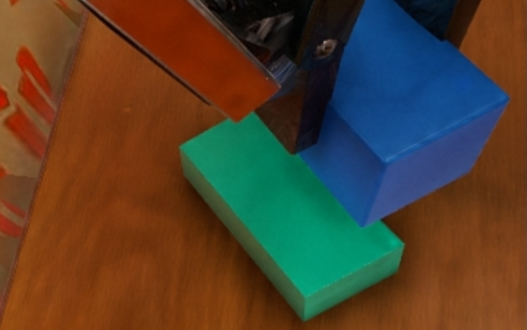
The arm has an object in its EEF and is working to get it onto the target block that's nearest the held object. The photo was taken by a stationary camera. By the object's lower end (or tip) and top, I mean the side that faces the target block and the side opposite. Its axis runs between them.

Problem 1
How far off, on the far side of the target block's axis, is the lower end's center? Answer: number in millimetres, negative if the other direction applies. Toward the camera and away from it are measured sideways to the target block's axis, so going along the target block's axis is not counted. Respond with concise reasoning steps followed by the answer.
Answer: Lower end at (337, 116), target block at (282, 190)
Gap along the axis ≈ 17.8 mm
Pushed straight on, it lands at (332, 157)
Its miss has a component of 33.8 px away from the camera
Scale that way ≈ 2.98 px/mm
Offset = 33.8 / 2.98 = 11.3 mm
So: 11.3
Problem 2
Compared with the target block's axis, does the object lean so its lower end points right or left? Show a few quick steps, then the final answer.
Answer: Lower end at (337, 116)
20 mm back along its center line: (349, 66)
If it were straight, that would be at (343, 61)
The difference has a component of 6.6 px right
At about 4.73 px/mm, that's 6.6 / 4.73 = 1.4 mm
Its top leans asin(1.4 / 20) = 4° that way, so its lower end points left
So: Left
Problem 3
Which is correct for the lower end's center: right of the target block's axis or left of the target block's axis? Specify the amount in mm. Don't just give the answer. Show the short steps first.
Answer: Lower end at (337, 116), target block at (282, 190)
Gap along the axis ≈ 17.8 mm
Pushed straight on, it lands at (332, 157)
Its miss has a component of 48.2 px right
Scale that way ≈ 3.96 px/mm
Offset = 48.2 / 3.96 = 12.2 mm
So: Right, 12.2 mm
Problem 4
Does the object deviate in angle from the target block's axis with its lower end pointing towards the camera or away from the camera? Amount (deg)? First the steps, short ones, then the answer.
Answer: Lower end at (337, 116)
20 mm back along its center line: (349, 66)
If it were straight, that would be at (343, 61)
The difference has a component of 4.8 px towards the camera
At about 3.22 px/mm, that's 4.8 / 3.22 = 1.5 mm
Its top leans asin(1.5 / 20) = 4° that way, so its lower end points away from the camera
So: Away, 4°
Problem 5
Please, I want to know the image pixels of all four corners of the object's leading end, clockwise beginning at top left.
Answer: (222, 67), (316, 17), (471, 172), (360, 230)
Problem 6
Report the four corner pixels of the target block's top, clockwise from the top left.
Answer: (177, 145), (262, 99), (406, 244), (305, 298)
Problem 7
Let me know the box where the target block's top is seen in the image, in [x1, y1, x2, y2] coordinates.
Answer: [177, 99, 406, 298]
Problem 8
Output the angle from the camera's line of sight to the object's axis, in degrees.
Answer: 36°
